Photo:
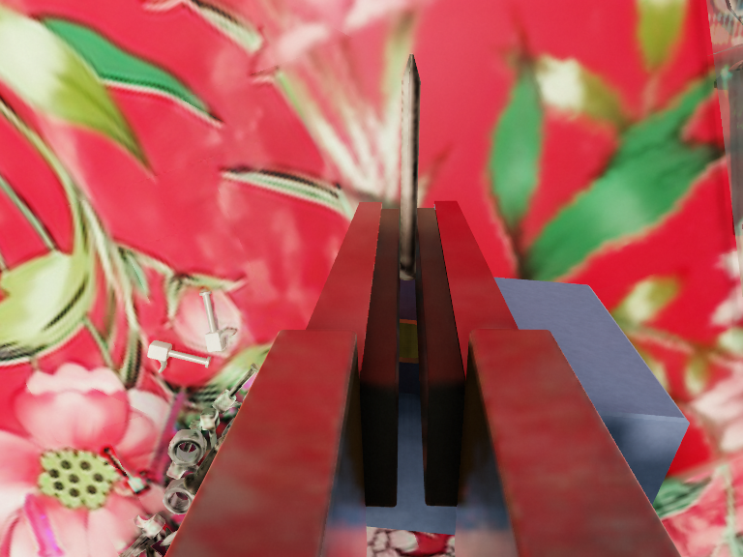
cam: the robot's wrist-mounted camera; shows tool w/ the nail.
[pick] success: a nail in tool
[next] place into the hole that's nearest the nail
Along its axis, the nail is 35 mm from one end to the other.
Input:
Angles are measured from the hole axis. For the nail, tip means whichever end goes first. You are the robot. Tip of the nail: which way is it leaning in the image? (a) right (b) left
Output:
a

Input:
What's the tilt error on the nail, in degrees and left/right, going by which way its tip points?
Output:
4° right

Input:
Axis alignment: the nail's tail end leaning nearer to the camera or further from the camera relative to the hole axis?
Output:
nearer

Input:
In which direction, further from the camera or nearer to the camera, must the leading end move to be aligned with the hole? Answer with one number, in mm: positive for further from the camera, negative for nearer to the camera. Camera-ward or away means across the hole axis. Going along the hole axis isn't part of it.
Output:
-8

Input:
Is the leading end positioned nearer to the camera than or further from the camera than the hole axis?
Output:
further

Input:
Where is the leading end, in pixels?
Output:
(407, 274)

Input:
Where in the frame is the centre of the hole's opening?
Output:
(405, 339)

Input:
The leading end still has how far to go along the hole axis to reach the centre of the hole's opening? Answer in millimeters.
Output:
8 mm

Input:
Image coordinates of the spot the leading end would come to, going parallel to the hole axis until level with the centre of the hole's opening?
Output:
(403, 313)

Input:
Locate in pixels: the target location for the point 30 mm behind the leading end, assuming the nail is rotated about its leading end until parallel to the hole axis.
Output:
(427, 87)

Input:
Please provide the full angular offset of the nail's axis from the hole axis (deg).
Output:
8 degrees
